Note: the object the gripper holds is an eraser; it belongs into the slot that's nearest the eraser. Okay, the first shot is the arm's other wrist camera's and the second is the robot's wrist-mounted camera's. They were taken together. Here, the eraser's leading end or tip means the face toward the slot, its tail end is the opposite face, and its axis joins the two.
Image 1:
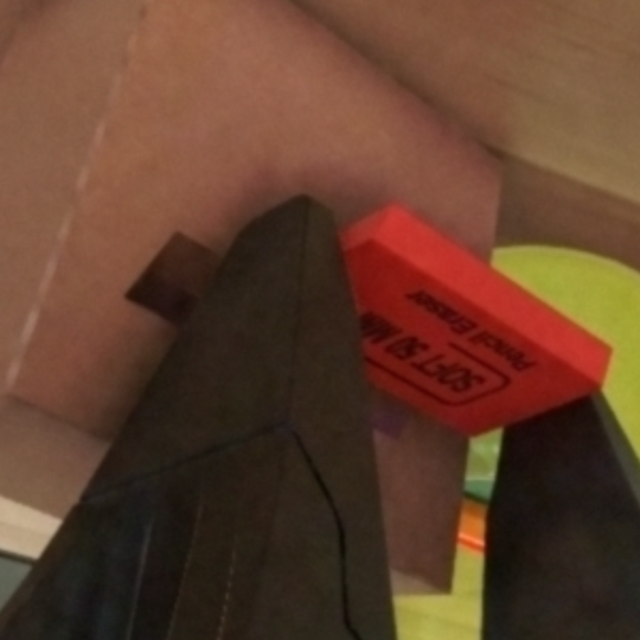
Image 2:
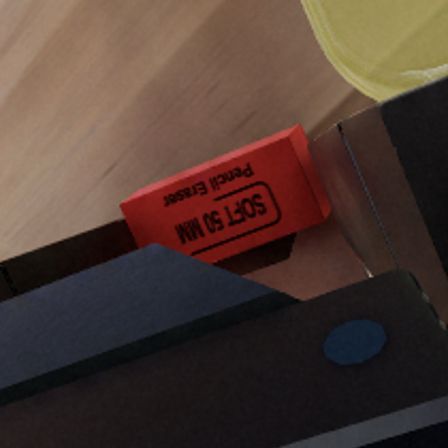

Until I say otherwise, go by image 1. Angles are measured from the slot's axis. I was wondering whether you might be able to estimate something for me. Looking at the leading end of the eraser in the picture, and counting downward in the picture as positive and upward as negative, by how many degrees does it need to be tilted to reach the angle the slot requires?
-10°
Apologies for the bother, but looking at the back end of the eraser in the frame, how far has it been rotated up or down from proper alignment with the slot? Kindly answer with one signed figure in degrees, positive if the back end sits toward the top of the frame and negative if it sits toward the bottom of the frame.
+10°
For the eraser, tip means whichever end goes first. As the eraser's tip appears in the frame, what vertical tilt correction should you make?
Tip tilted up
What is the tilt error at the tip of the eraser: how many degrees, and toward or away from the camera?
6° toward the camera
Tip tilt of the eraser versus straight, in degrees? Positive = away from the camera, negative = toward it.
-6°
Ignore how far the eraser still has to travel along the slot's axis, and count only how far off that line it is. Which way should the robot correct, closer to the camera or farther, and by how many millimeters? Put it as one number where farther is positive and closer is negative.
-11 mm
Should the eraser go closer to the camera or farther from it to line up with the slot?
Closer
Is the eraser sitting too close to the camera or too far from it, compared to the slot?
Too far
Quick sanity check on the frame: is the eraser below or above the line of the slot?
Below
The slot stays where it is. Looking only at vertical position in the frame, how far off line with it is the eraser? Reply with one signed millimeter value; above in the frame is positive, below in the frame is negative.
-4 mm
